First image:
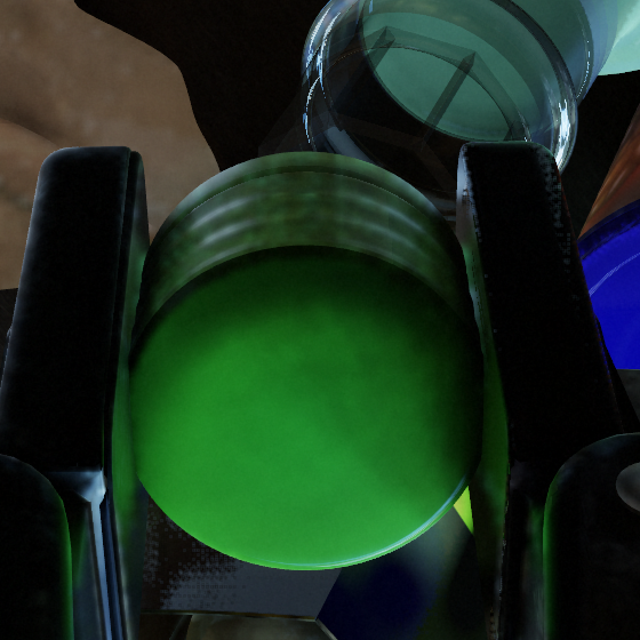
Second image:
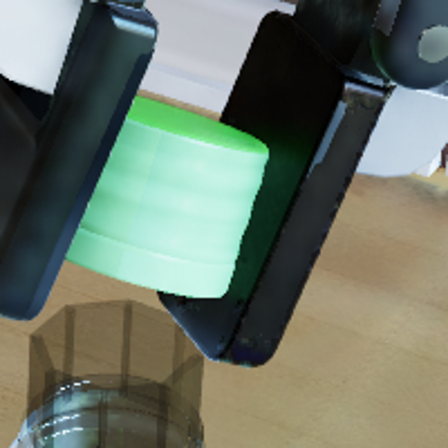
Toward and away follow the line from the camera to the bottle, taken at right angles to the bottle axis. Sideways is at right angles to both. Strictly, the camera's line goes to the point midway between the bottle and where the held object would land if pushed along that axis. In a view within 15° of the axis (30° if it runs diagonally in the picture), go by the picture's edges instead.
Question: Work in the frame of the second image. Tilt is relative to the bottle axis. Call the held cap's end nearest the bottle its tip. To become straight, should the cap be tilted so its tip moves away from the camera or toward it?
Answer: It should be tilted so its tip moves away from the camera.

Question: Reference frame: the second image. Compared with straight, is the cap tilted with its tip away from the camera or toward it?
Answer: It's tilted with its tip toward the camera.

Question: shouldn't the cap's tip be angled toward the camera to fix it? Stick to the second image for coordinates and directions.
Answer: no

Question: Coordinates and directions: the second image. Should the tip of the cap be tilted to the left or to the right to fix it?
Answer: The tip should be tilted to the right.
